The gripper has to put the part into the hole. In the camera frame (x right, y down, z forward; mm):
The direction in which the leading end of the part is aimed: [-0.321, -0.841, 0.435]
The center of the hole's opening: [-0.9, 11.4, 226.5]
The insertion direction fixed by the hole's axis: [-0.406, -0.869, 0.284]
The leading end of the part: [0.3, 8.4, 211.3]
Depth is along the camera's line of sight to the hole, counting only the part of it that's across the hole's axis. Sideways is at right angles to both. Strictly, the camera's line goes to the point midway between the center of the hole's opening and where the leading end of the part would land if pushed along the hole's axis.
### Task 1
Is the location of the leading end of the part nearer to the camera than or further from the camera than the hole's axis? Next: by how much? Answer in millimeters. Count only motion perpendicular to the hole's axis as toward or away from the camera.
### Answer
15 mm nearer
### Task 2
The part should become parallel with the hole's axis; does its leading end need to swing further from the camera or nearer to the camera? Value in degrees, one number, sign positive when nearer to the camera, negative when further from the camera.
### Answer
9.3
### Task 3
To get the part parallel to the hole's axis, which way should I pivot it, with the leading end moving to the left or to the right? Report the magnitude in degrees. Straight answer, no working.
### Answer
3.9° left
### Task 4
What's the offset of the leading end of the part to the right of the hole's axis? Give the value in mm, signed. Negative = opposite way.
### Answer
2
